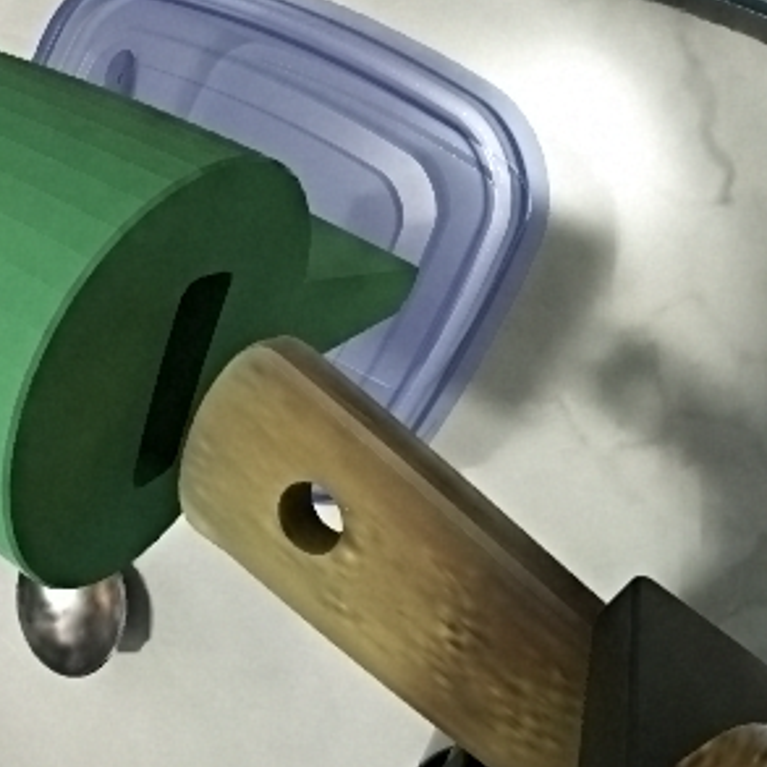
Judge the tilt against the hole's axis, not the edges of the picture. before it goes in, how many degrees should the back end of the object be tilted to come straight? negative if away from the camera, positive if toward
-2°

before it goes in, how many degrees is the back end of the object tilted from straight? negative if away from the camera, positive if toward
+2°

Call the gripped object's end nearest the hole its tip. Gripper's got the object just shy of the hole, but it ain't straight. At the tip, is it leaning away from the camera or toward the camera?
Away

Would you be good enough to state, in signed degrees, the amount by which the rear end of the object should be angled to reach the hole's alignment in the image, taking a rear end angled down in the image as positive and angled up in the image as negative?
-10°

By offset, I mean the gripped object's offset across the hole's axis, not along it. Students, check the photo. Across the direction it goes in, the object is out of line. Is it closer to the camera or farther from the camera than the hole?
Closer

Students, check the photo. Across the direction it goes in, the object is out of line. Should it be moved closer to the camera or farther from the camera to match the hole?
Farther
